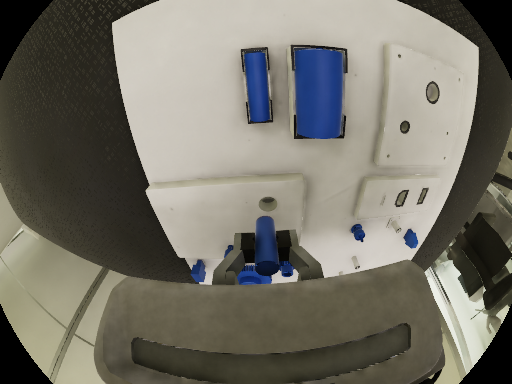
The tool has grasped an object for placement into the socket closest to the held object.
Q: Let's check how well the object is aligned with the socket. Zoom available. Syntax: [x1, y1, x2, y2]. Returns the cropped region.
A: [180, 190, 320, 330]
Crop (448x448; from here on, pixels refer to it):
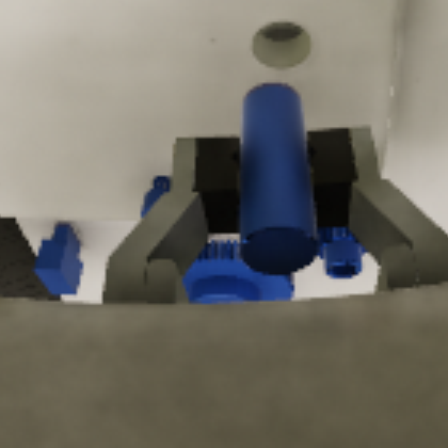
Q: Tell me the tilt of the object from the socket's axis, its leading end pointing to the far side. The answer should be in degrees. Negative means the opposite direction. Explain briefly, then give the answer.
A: If it were straight, the object would be seen about 44° from end-on
It's seen about 38° from end-on
Its back end leans 44 - 38 = 6° to the near side, so its leading end points to the far side
Answer: 6
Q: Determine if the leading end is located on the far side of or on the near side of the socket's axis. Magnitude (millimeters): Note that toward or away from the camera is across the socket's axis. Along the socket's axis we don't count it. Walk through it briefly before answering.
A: Leading end at [272, 105], socket at [281, 46]
Gap along the axis ≈ 19.3 mm
Pushed straight in, it lands at [271, 59]
Its miss has a component of 12.3 px to the far side
Scale that way ≈ 2.76 px/mm
Offset = 12.3 / 2.76 = 4.5 mm
Answer: Far side, 4.5 mm
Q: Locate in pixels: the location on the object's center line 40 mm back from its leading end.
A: [277, 220]
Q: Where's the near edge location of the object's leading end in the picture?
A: [271, 80]
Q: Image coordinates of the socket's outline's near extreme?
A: [280, 22]
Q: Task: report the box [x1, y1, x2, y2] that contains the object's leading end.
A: [241, 80, 302, 129]
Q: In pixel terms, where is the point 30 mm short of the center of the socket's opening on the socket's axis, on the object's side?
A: [284, 122]
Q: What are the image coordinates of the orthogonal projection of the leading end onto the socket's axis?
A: [283, 93]
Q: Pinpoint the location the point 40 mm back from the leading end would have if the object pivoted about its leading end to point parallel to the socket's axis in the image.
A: [273, 232]
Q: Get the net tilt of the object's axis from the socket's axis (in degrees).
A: 6 deg
